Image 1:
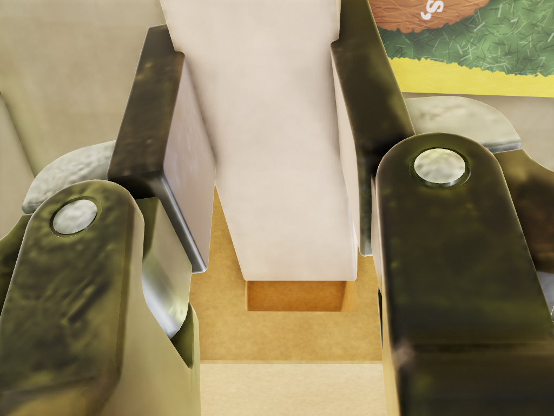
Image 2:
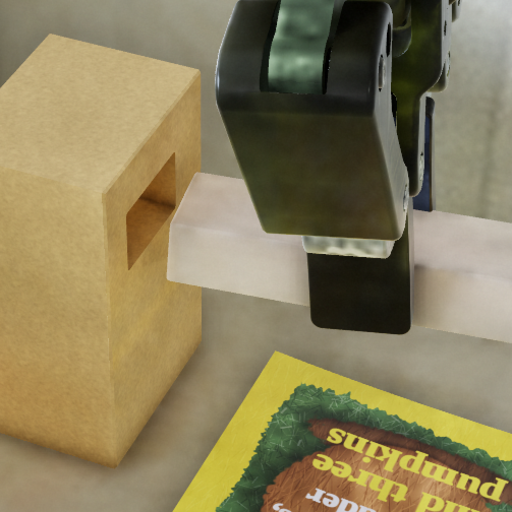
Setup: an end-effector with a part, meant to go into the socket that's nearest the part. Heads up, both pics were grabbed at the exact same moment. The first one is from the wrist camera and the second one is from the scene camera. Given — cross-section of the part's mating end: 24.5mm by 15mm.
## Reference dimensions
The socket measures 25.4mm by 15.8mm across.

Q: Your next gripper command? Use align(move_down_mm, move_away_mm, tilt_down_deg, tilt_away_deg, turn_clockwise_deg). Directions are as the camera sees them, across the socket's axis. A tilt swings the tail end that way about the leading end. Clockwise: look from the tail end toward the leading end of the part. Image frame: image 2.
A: align(-1.4, -1.2, 5, -10, -8)

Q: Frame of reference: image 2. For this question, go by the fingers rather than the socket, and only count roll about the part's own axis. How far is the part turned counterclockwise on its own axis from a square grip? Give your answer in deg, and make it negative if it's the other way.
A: -8

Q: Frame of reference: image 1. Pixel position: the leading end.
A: (302,256)

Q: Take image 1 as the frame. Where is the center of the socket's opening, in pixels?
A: (300,282)

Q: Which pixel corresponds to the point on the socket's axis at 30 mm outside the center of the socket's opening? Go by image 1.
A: (310,183)

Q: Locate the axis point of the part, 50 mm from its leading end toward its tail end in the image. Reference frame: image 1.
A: (264,42)

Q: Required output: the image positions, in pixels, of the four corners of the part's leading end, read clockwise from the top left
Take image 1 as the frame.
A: (254,234), (357,232), (357,282), (243,282)

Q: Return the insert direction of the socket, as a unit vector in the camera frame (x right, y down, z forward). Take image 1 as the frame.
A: [-0.03, 0.73, 0.69]

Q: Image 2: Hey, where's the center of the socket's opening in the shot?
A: (151,210)

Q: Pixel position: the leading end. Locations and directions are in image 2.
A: (180,225)

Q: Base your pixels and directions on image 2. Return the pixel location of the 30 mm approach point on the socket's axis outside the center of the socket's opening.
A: (278,244)

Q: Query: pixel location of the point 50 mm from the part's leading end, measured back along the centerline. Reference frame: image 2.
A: (405,264)

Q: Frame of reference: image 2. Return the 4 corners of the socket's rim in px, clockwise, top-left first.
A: (175,150), (175,207), (128,272), (125,214)

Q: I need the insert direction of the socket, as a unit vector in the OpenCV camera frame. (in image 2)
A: [-0.91, -0.27, 0.32]

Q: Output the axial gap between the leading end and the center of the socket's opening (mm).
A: 7 mm

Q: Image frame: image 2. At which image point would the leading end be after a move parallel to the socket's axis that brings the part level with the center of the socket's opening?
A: (151,217)

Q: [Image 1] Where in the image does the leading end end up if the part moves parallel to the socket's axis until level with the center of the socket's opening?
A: (300,276)
